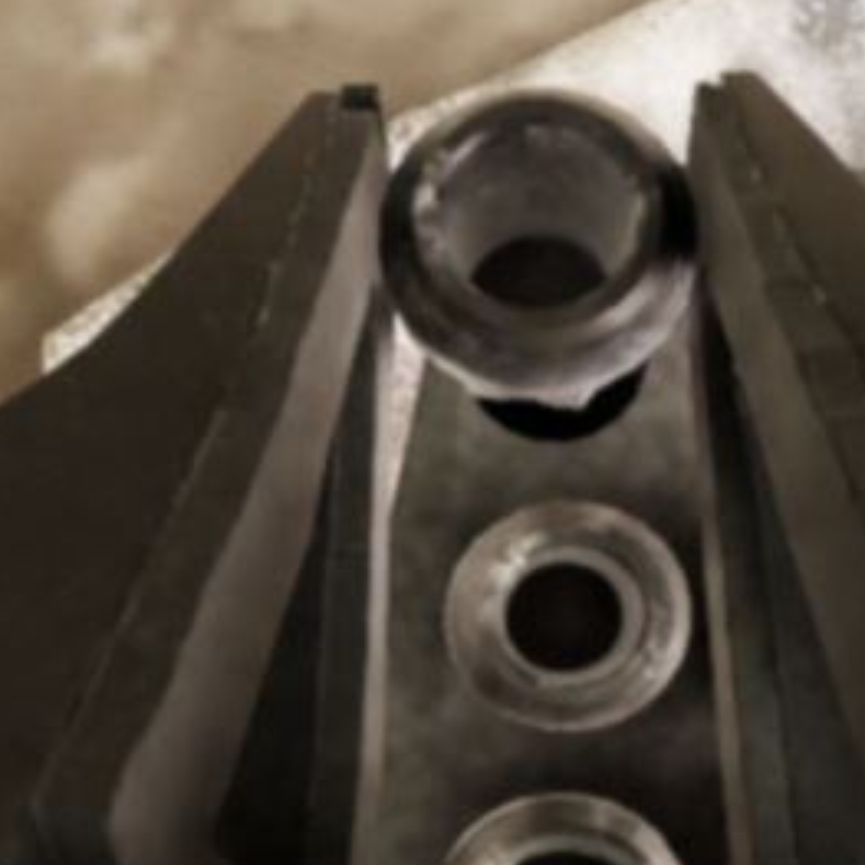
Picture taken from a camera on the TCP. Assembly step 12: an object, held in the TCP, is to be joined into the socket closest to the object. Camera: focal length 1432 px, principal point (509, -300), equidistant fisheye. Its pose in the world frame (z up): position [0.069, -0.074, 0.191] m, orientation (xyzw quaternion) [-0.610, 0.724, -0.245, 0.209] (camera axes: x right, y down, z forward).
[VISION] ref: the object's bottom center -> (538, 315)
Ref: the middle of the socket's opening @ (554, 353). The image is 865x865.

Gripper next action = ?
Move the object 2 mm to the right and 2 mm toward the top of the picture. Then slide it straight in.
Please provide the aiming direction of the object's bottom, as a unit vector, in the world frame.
[-0.02, -0.01, -1.00]
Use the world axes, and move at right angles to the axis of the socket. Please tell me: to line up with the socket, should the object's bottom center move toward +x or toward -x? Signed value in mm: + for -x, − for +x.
-2
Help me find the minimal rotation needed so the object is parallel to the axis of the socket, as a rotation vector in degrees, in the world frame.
[1, -1, 0]
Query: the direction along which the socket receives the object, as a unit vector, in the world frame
[0.00, 0.00, -1.00]
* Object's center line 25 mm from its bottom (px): (538, 226)
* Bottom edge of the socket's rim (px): (555, 443)
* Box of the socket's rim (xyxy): [462, 267, 647, 441]
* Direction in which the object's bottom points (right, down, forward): [0.02, 0.62, 0.78]
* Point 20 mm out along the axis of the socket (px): (560, 309)
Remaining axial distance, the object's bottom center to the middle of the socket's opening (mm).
Unclear when looking along the axis: roughly 22 to 38 mm. A side view would help.
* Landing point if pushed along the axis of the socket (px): (534, 375)
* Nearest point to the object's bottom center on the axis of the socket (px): (563, 288)
